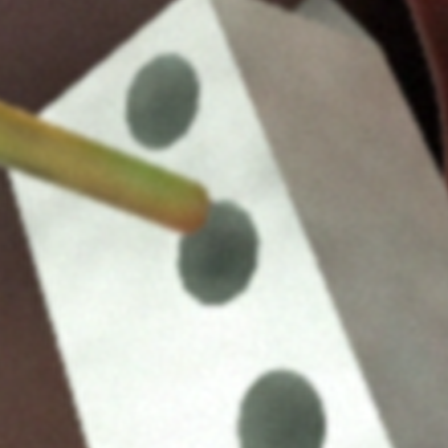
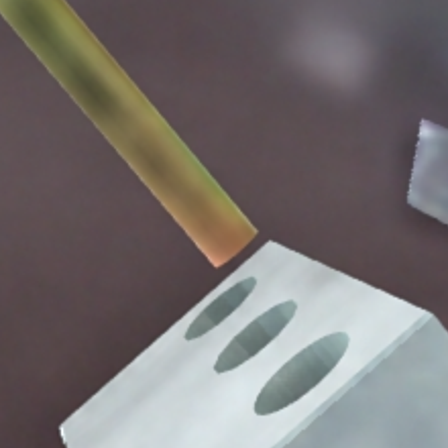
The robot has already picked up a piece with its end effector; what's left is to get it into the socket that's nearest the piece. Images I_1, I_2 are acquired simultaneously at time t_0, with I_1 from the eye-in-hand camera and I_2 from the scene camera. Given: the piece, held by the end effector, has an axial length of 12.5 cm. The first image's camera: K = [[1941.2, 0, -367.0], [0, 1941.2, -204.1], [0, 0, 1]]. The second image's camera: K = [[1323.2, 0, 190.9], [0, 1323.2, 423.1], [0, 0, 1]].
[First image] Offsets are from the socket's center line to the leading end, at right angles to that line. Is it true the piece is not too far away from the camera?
Yes
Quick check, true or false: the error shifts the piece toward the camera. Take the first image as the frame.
True
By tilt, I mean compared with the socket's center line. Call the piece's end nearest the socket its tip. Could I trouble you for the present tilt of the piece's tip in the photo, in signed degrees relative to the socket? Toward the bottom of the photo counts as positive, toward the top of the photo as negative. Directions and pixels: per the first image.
+3°
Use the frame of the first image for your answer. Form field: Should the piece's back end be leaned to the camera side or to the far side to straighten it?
The back end should be leaned 2° to the camera side.
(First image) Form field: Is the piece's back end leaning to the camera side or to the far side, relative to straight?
The back end leans 2° to the far side.
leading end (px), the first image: (189, 208)
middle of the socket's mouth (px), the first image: (217, 252)
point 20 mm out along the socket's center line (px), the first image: (84, 212)
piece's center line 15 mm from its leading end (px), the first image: (85, 167)
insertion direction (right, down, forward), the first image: [0.84, 0.32, 0.45]
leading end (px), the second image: (236, 249)
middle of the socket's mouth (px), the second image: (255, 336)
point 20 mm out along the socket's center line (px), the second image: (136, 196)
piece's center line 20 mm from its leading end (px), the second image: (115, 103)
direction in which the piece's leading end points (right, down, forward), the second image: [0.64, 0.73, 0.22]
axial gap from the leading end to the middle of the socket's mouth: 8.5 mm
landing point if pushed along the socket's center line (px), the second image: (285, 307)
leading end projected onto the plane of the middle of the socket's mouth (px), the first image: (244, 225)
